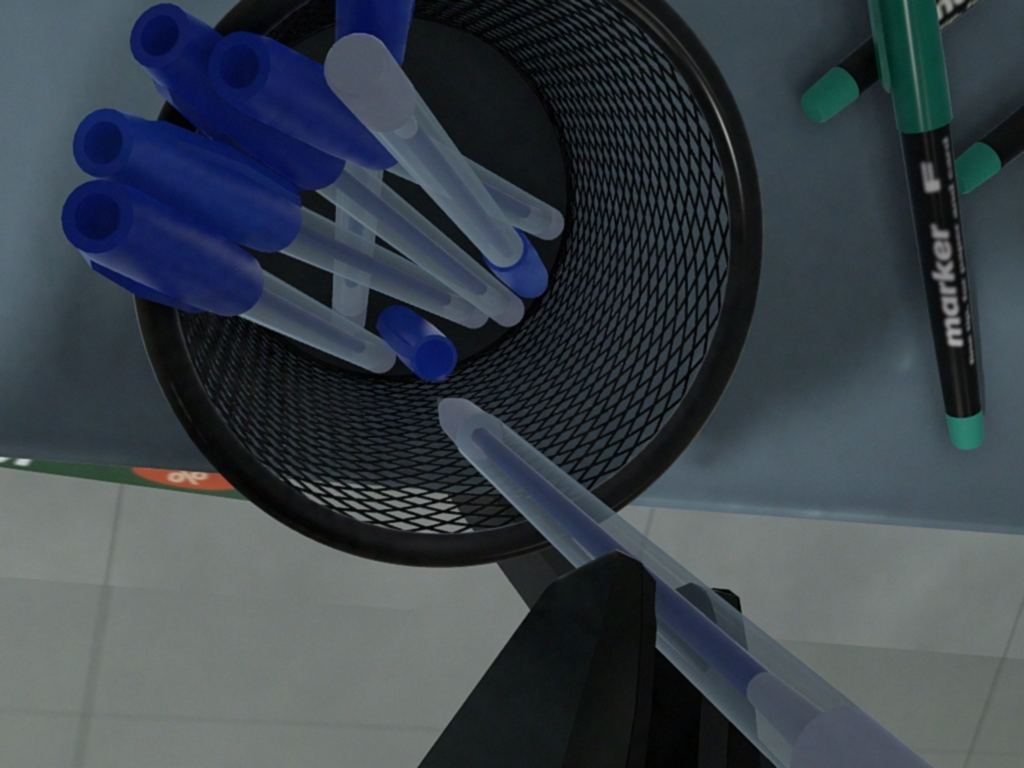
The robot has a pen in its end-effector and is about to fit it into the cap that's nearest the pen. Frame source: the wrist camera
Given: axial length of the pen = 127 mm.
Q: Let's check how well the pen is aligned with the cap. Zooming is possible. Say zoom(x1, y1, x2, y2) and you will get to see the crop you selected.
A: zoom(330, 290, 490, 450)
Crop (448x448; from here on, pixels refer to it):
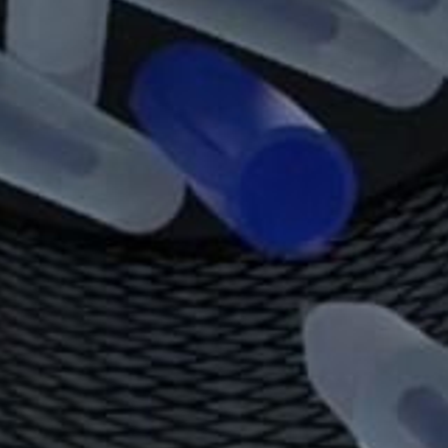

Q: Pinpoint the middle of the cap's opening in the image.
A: (291, 191)

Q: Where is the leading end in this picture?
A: (303, 306)

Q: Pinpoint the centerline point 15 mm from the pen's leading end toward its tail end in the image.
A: (370, 366)

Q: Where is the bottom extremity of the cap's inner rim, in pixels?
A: (292, 245)

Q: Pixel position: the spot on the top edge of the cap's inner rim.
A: (290, 137)

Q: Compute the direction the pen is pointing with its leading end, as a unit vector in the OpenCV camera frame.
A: [-0.31, -0.21, 0.93]

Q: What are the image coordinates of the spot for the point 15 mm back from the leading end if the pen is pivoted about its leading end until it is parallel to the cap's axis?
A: (364, 372)

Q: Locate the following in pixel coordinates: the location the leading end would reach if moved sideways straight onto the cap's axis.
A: (387, 283)

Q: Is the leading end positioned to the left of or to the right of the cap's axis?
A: Left

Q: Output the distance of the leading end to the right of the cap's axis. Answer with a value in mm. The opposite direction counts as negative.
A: -5.3

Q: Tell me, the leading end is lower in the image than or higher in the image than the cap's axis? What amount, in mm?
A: Lower, 1.1 mm

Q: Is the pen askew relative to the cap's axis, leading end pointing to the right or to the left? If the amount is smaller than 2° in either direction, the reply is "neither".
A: neither

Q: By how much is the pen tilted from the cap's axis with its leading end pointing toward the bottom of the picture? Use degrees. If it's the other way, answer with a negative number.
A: +1

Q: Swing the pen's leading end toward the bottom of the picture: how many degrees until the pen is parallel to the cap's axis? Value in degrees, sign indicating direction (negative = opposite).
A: -1
